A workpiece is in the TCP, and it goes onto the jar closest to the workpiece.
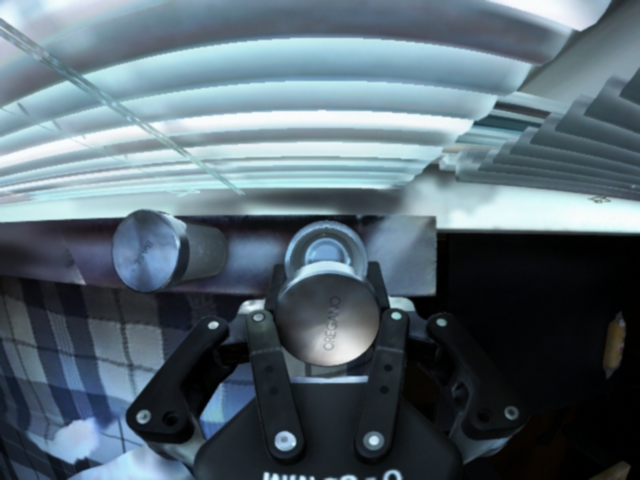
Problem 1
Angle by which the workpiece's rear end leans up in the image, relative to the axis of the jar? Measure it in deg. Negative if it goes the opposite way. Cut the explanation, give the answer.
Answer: -13.7
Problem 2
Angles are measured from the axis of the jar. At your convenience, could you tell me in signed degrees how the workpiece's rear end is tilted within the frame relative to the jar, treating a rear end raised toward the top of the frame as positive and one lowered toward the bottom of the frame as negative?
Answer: -13.7°
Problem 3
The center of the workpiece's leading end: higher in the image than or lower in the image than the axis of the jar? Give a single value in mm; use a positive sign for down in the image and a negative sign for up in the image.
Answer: 19
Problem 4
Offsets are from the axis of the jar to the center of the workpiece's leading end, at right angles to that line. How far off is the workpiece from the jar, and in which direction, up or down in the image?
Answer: 19 mm down
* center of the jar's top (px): x=326, y=264
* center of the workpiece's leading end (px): x=327, y=309
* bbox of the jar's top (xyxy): [284, 222, 368, 305]
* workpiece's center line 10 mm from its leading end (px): x=327, y=319
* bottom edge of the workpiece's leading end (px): x=326, y=351
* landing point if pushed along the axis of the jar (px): x=327, y=305
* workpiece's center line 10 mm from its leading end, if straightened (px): x=327, y=313
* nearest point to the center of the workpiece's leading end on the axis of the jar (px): x=326, y=265
